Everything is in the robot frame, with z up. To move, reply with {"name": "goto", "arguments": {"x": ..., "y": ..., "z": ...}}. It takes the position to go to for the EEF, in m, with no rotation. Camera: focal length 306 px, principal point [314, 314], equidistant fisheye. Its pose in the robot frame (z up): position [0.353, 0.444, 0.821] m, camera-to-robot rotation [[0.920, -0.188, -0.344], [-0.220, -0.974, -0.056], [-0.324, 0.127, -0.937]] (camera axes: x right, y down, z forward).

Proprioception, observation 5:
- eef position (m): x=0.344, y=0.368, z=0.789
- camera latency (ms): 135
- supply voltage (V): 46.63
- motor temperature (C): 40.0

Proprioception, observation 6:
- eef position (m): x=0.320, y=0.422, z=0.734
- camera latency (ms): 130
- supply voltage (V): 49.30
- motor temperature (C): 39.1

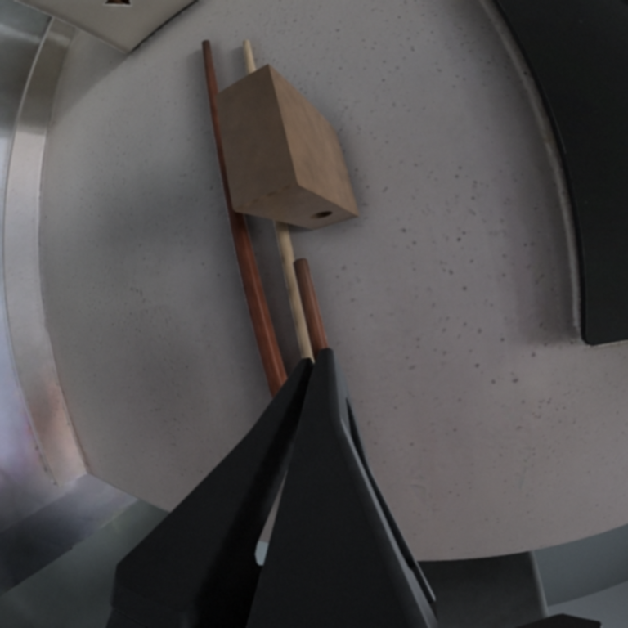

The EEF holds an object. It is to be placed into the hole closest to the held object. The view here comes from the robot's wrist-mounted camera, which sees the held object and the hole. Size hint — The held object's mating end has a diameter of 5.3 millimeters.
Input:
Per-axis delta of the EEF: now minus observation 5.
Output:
x=-0.024, y=0.054, z=-0.055

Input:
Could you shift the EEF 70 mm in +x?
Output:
{"name": "goto", "arguments": {"x": 0.390, "y": 0.422, "z": 0.734}}
